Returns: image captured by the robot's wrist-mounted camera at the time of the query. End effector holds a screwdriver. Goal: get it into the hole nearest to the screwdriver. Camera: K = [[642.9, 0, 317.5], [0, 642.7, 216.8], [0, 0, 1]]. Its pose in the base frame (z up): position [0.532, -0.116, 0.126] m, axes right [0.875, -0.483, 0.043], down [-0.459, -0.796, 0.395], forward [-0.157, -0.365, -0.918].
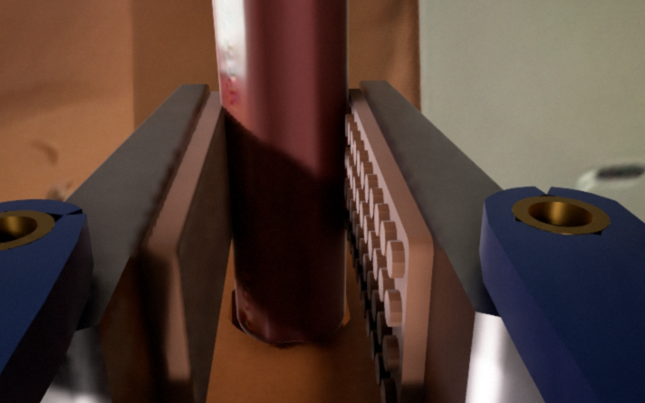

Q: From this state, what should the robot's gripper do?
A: Swing the screwdriver's rear end 4° right, pivoting on its leading end. Shift the screwdriver 5.3 mm farther from the camera. Then guide it straight in.
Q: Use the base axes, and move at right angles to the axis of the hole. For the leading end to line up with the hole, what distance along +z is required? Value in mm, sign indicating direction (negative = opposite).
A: -5.4
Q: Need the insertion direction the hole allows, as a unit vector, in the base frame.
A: [-0.53, -0.85, 0.00]
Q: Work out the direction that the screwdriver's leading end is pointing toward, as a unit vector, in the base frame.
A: [-0.47, -0.88, 0.00]
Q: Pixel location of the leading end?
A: [293, 317]
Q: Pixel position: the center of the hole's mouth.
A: [290, 304]
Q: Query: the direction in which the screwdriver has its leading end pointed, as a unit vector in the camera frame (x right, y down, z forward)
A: [0.01, 0.92, 0.40]
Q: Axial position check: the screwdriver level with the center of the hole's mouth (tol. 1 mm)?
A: yes
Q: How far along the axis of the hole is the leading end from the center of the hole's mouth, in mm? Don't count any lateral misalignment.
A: 0.7 mm
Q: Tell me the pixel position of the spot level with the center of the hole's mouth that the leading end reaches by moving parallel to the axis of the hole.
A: [292, 321]
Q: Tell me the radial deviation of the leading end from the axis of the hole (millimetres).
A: 5.4 mm
